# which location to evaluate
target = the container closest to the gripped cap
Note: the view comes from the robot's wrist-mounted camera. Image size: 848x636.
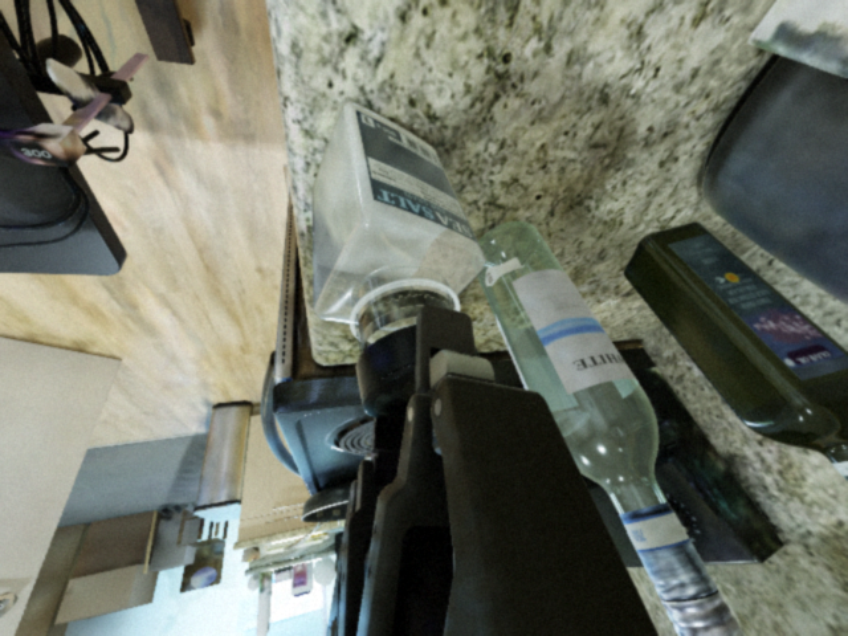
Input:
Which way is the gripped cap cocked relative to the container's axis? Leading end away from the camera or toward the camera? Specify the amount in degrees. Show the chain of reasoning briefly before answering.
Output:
Leading end at (415, 356)
10 mm back along its center line: (420, 375)
If it were straight, that would be at (419, 375)
The difference has a component of 0.5 px away from the camera
At about 0.99 px/mm, that's 0.5 / 0.99 = 0.5 mm
Its rear end leans asin(0.5 / 10) = 3° that way, so its leading end points toward the camera
=> toward, 3 degrees
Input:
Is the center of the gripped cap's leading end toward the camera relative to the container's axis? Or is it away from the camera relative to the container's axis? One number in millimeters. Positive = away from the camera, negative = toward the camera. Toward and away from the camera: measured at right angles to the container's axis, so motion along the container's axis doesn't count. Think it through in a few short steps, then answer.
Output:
Leading end at (415, 356), container at (412, 346)
Gap along the axis ≈ 5.3 mm
Pushed straight on, it lands at (413, 346)
Its miss has a component of 0.5 px away from the camera
Scale that way ≈ 1.09 px/mm
Offset = 0.5 / 1.09 = 0.5 mm
=> 0.5
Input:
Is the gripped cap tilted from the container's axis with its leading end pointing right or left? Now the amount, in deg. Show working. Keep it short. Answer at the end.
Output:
Leading end at (415, 356)
10 mm back along its center line: (420, 375)
If it were straight, that would be at (419, 375)
The difference has a component of 1.4 px right
At about 2.24 px/mm, that's 1.4 / 2.24 = 0.6 mm
Its rear end leans asin(0.6 / 10) = 3° that way, so its leading end points left
=> left, 3 degrees
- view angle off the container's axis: 59 degrees
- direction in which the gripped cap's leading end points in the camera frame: [-0.27, -0.80, 0.54]
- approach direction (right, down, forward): [-0.21, -0.79, 0.58]
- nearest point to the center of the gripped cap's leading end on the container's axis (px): (414, 355)
